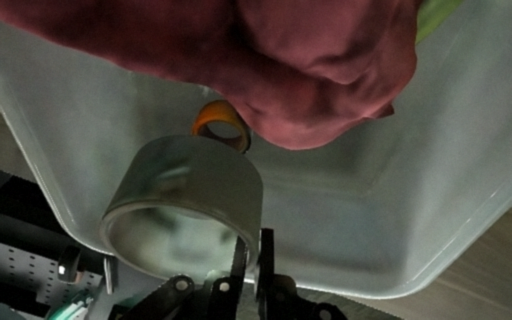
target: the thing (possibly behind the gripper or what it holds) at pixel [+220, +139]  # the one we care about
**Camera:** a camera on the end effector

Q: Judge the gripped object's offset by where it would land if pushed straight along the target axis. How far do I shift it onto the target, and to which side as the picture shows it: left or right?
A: 4.4 mm to the right
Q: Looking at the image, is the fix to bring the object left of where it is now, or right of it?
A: The fix is to bring it right.
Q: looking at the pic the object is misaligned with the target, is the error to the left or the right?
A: to the left
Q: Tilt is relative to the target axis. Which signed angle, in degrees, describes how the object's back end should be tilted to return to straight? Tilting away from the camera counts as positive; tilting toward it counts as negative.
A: -4°
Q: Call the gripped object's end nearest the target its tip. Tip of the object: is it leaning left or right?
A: Left.
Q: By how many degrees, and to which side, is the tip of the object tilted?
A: 3° to the left
